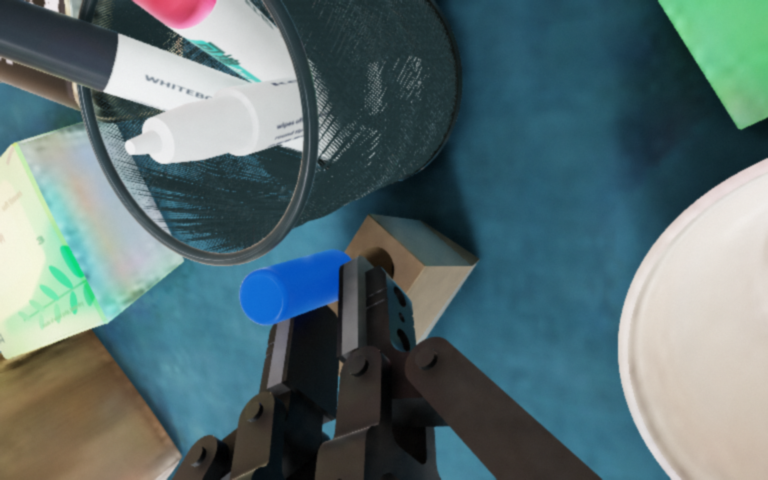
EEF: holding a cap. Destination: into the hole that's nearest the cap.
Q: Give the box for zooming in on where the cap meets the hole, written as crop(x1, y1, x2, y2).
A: crop(180, 180, 450, 450)
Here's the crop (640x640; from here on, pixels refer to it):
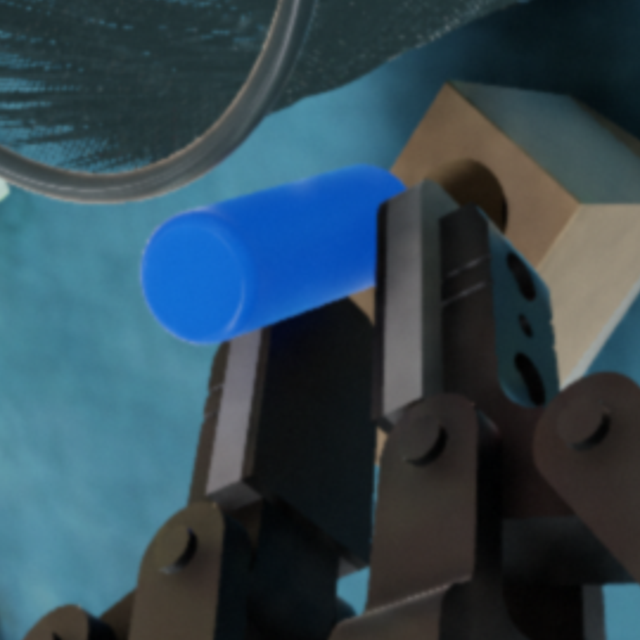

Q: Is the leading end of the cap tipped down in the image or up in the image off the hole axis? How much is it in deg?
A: 7° up

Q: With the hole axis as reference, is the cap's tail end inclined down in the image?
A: yes

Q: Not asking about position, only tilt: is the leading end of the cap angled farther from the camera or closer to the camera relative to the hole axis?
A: farther

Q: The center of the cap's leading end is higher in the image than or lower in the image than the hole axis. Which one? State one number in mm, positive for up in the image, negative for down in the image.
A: -1.3

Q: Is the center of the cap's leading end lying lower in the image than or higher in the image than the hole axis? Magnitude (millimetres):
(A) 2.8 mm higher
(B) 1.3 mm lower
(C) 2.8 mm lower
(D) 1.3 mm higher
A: B

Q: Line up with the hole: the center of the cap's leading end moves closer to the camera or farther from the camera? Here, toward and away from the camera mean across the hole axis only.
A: farther

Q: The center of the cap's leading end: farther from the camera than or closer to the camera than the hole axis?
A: closer
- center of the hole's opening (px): [459, 213]
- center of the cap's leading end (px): [364, 224]
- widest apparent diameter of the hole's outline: 114 px
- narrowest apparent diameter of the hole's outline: 93 px
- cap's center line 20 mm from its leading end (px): [293, 247]
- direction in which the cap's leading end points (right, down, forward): [0.35, -0.08, 0.93]
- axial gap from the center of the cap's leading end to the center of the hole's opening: 26.5 mm
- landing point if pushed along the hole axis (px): [474, 222]
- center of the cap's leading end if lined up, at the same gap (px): [349, 215]
